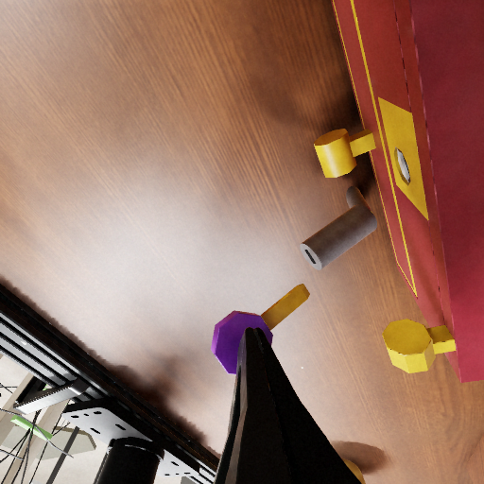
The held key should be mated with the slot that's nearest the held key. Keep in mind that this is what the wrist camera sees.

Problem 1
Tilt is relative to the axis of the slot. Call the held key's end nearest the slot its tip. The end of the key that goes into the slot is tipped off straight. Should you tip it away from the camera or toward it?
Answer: toward
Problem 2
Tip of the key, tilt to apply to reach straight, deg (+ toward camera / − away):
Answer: 7.3°
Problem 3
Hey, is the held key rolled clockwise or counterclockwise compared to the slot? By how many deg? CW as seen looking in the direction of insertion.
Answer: Hard to tell from this view: somewhere between 7.0° clockwise and 21.0° counterclockwise. A closer look or another angle would help.
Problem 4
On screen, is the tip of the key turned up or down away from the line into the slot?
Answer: up
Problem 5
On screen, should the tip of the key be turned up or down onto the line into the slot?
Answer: down
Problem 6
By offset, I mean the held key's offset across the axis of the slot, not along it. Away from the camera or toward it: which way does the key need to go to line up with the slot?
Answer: away
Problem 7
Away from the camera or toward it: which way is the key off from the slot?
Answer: toward
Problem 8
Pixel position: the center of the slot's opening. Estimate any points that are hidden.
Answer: [310, 256]
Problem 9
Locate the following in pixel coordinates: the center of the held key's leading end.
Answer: [306, 288]
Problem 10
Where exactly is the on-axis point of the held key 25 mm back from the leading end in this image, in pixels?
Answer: [268, 320]
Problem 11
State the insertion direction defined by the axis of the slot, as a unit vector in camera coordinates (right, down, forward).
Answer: [0.82, -0.55, 0.17]
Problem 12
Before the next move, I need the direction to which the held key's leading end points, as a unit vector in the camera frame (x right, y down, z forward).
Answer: [0.78, -0.54, 0.30]
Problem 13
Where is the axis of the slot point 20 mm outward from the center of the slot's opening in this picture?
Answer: [280, 278]
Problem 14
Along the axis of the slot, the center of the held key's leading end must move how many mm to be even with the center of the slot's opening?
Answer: 13.7 mm
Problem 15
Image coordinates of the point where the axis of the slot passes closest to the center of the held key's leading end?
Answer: [290, 271]
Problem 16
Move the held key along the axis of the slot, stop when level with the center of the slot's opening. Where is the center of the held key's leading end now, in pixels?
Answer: [327, 272]
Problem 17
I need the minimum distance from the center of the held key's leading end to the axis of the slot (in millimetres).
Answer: 12.9
